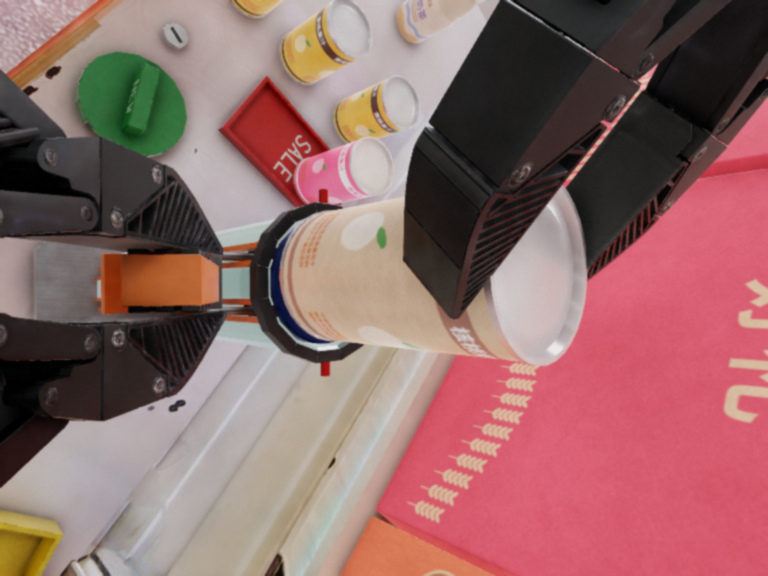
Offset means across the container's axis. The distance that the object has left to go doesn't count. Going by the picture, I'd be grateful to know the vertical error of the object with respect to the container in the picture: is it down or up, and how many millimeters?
Up, 3 mm
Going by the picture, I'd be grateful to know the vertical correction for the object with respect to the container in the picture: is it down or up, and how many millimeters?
Down, 3 mm
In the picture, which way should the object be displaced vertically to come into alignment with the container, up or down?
Down
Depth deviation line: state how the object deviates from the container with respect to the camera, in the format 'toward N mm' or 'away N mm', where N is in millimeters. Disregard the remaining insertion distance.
toward 3 mm
